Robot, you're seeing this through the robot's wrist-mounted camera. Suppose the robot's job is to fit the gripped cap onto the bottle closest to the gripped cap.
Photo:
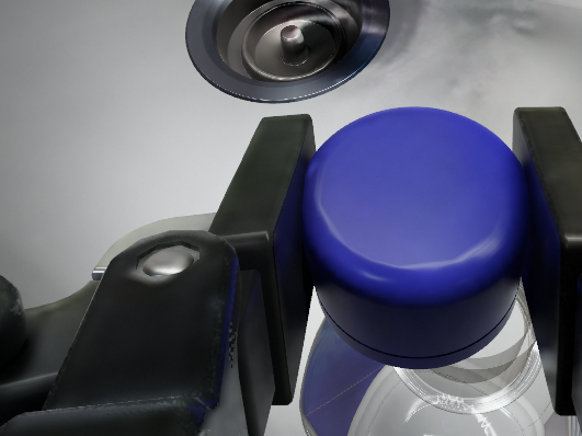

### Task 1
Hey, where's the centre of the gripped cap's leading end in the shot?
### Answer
(415, 271)
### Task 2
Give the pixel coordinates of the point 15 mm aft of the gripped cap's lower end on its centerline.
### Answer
(412, 216)
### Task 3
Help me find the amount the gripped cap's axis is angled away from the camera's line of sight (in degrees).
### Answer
29
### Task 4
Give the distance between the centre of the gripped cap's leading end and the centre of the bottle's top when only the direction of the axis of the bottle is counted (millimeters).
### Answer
16
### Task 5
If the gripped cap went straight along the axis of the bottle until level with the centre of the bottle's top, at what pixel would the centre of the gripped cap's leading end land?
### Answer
(417, 305)
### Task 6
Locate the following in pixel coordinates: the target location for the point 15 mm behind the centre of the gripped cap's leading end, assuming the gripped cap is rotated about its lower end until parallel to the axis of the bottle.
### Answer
(412, 229)
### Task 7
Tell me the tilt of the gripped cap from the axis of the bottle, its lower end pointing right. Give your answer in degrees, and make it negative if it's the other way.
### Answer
0
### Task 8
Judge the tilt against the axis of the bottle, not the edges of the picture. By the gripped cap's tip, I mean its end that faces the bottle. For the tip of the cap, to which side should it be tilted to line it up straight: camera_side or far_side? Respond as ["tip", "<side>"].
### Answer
["tip", "far_side"]
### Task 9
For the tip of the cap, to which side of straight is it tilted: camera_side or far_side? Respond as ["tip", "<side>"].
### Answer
["tip", "camera_side"]
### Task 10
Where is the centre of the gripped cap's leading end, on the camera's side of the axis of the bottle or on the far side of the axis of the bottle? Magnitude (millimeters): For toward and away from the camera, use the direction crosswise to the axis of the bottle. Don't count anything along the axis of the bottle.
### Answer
3 mm to the camera's side
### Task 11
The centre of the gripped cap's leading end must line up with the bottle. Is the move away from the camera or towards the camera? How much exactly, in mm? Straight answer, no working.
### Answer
3 mm away
